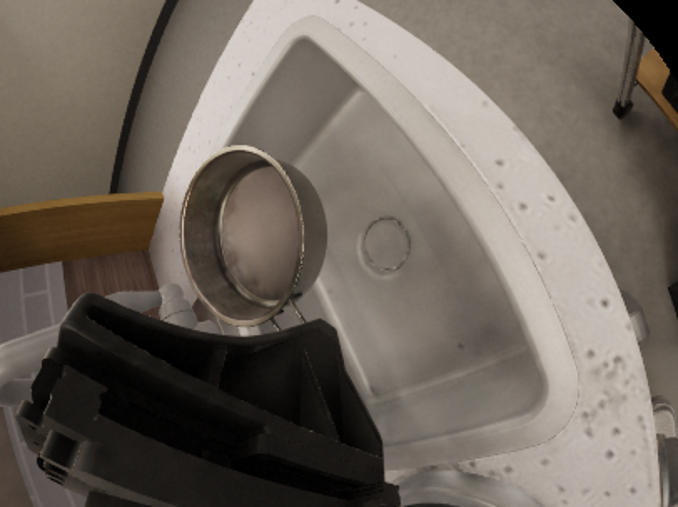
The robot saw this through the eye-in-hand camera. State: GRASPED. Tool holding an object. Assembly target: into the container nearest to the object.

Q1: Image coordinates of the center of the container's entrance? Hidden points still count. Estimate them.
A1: (309, 246)

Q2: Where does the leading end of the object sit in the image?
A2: (266, 234)

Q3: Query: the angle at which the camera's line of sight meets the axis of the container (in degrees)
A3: 46°

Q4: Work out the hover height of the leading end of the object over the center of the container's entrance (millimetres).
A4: 9 mm

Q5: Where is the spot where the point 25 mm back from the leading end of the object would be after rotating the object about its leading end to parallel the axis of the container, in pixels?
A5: (229, 236)

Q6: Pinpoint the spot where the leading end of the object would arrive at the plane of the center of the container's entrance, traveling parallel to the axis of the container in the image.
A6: (278, 234)

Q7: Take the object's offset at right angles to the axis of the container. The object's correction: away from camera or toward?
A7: Toward the camera.

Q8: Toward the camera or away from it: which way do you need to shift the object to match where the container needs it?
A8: Toward

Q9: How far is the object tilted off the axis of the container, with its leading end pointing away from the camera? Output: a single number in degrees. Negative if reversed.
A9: 10

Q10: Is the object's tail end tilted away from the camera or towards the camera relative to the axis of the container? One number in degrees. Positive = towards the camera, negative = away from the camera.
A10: 10

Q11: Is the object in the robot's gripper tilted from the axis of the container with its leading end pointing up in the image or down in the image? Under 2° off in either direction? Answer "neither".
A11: neither

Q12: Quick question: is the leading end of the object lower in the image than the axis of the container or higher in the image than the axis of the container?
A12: Higher

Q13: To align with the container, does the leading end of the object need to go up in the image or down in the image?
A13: Down
